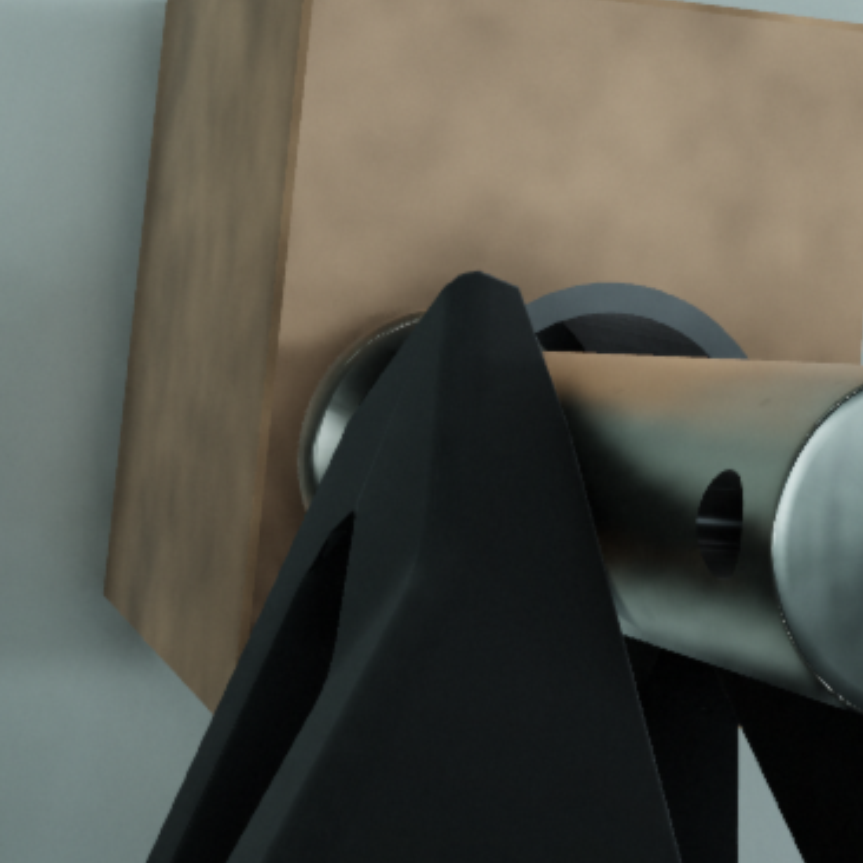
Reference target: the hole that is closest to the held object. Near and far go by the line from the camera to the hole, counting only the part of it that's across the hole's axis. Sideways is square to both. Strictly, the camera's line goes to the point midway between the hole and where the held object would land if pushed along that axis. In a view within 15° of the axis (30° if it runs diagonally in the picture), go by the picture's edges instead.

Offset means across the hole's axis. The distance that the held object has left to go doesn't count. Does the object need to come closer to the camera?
No.
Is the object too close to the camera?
Yes.
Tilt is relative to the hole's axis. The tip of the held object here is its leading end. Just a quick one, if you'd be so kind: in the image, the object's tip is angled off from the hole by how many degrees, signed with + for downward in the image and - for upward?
+4°
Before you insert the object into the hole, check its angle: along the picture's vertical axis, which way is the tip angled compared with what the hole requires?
Down
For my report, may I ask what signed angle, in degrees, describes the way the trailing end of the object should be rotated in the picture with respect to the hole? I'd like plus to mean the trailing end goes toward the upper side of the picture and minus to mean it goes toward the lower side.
-4°
